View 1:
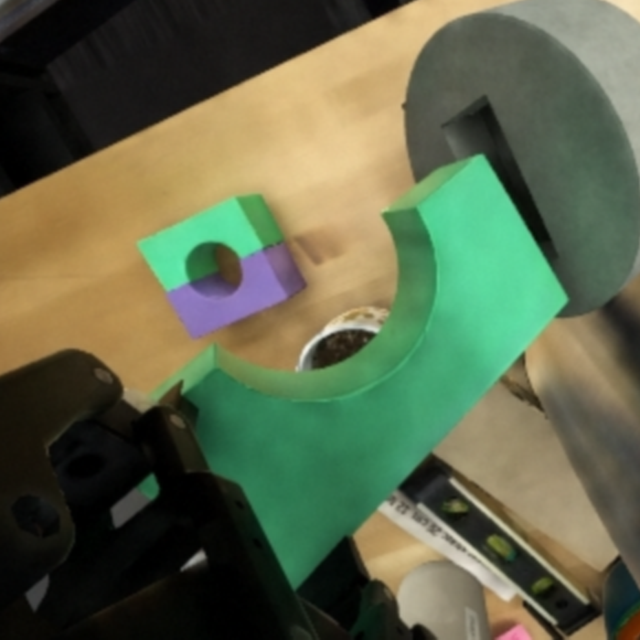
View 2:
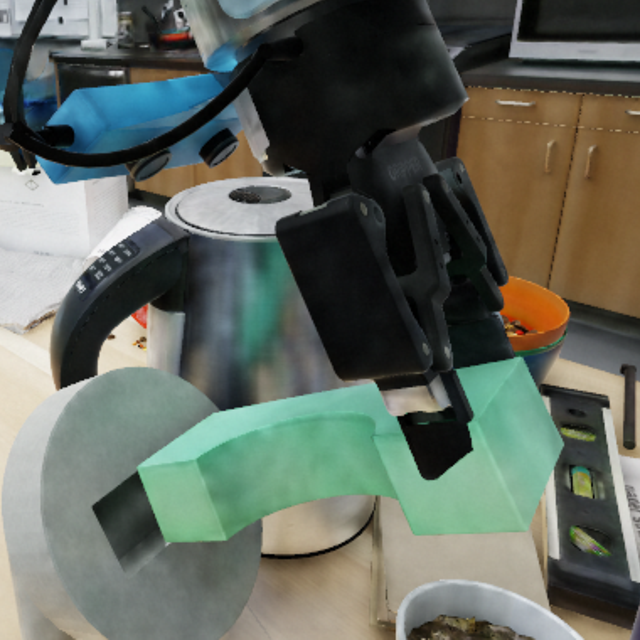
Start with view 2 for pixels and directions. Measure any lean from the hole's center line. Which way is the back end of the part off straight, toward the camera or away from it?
Away from the camera, by 11°.

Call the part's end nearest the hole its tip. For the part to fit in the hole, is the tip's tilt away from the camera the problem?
No

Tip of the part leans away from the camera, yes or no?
No

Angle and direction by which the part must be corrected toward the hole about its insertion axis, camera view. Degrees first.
5° counterclockwise

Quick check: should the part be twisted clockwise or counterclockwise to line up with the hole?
counterclockwise

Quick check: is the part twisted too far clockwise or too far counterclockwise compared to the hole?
clockwise

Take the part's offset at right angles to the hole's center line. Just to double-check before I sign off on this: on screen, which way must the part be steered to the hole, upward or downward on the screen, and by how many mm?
Downward, 11.9 mm

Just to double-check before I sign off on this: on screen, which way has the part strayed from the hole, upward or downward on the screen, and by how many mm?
Upward, 11.9 mm

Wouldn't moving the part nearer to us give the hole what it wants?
Yes

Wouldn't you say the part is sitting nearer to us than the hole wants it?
No
